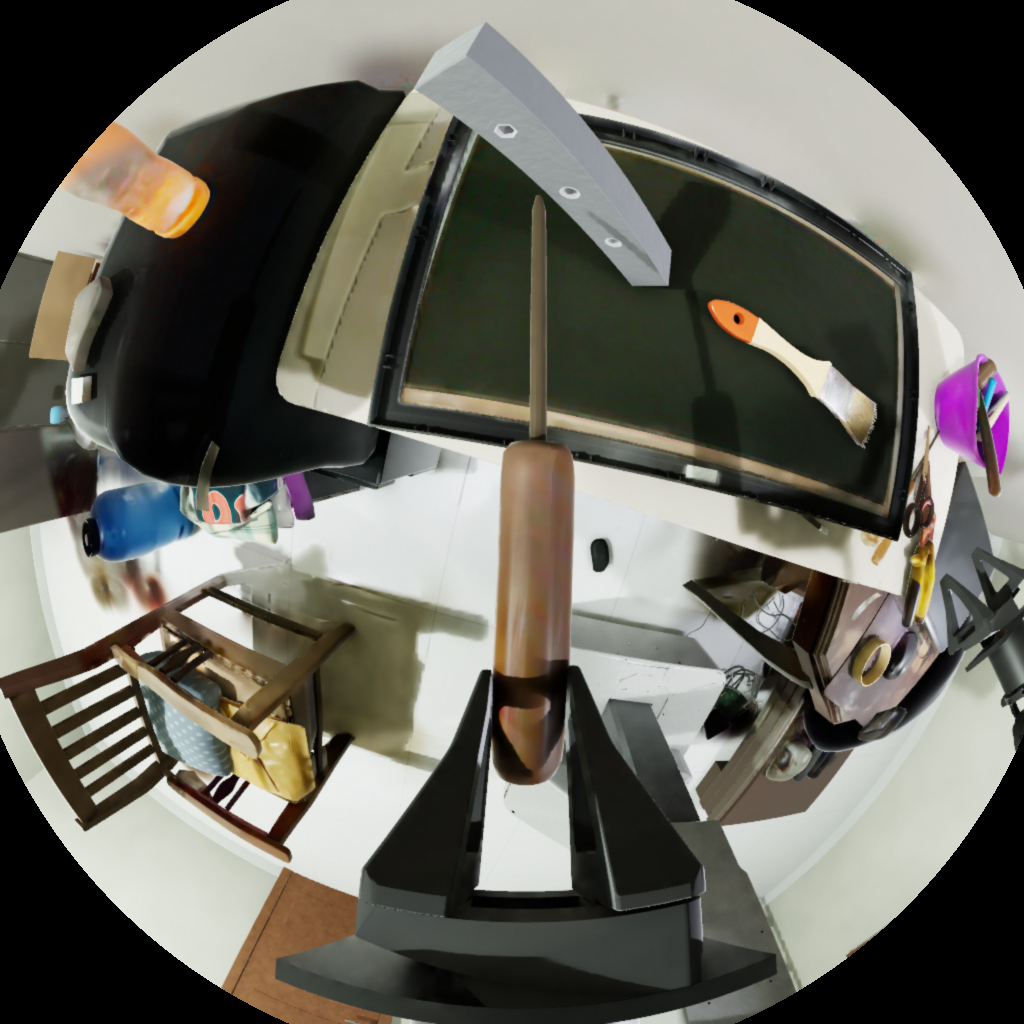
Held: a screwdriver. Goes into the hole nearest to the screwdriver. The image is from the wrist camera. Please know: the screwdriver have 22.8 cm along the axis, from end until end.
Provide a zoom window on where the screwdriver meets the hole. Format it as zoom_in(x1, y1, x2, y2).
zoom_in(470, 120, 590, 240)
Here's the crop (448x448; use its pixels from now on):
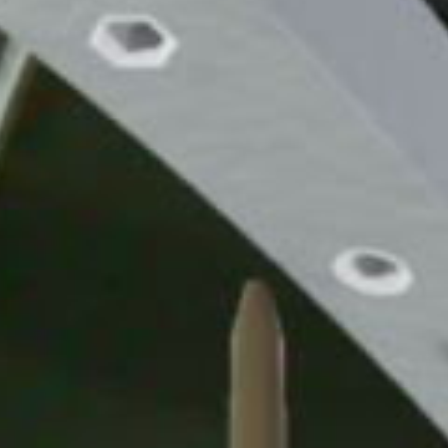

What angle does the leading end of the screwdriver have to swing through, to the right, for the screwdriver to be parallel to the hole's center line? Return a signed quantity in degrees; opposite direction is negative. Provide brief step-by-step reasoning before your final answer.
Leading end at [256, 286]
10 mm back along its center line: [257, 345]
If it were straight, that would be at [241, 352]
The difference has a component of 14.2 px to the right
At about 9.41 px/mm, that's 14.2 / 9.41 = 1.5 mm
Its rear end leans asin(1.5 / 10) = 9° that way, so its leading end points to the left
So: +9

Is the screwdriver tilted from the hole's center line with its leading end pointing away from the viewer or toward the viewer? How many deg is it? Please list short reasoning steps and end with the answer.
Leading end at [256, 286]
10 mm back along its center line: [257, 345]
If it were straight, that would be at [241, 352]
The difference has a component of 7.9 px toward the viewer
At about 4.82 px/mm, that's 7.9 / 4.82 = 1.6 mm
Its rear end leans asin(1.6 / 10) = 9° that way, so its leading end points away from the viewer
So: 9° away

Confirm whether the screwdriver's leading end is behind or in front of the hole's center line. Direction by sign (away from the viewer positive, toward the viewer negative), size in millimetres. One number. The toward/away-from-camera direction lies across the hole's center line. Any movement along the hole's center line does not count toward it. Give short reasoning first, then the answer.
Leading end at [256, 286], hole at [373, 272]
Gap along the axis ≈ 12.8 mm
Pushed straight in, it lands at [274, 208]
Its miss has a component of 44.7 px toward the viewer
Scale that way ≈ 4.87 px/mm
Offset = 44.7 / 4.87 = 9.2 mm
So: -9.2

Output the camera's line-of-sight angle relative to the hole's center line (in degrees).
52
